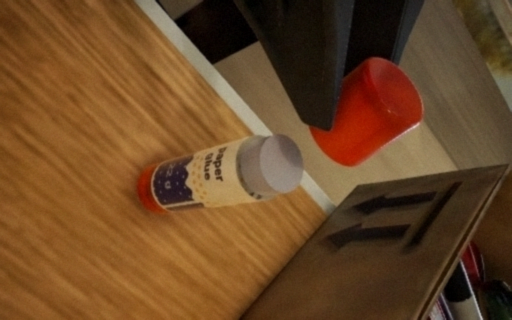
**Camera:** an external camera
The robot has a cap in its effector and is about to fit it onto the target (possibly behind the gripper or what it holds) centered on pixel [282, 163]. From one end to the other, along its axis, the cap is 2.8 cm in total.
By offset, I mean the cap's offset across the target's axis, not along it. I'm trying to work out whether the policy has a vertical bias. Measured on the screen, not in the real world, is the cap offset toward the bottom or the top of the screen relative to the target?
Top
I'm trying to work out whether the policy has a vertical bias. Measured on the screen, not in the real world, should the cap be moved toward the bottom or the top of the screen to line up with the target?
Bottom
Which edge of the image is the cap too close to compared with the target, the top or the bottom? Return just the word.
top
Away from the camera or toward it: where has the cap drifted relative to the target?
Away from it
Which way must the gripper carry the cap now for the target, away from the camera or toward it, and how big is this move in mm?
Toward the camera, 11 mm.
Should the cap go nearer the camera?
Yes
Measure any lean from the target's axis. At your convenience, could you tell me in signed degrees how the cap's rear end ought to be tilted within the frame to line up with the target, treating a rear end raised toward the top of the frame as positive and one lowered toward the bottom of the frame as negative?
-19°
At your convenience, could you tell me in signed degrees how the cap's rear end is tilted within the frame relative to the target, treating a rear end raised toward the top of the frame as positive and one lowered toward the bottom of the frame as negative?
+19°
